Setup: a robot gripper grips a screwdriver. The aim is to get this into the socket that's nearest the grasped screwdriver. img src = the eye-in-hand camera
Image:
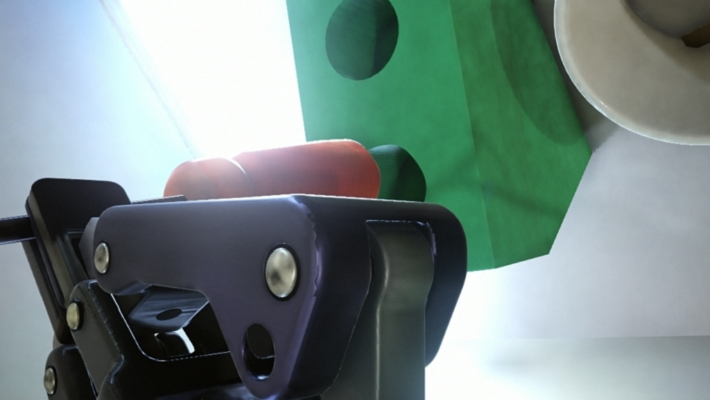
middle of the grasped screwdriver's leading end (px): x=350, y=179
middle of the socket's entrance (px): x=384, y=191
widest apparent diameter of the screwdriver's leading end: 75 px
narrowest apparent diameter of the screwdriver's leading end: 62 px
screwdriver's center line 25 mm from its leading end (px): x=312, y=185
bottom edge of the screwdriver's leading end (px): x=352, y=217
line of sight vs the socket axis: 32.0 degrees
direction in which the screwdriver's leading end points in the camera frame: [0.55, -0.11, 0.82]
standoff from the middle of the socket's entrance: 11 mm
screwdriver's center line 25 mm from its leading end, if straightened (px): x=311, y=179
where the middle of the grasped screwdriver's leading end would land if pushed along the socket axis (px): x=365, y=180
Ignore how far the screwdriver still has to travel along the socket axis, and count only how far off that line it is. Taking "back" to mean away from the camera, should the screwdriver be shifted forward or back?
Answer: forward
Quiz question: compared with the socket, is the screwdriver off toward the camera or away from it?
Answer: Away from it
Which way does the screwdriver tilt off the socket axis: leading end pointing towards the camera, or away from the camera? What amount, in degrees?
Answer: 1.1 degrees away
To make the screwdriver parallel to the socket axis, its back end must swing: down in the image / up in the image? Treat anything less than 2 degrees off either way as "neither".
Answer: up
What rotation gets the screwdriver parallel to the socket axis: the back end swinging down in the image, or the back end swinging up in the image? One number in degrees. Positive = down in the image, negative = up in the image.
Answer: -5.5
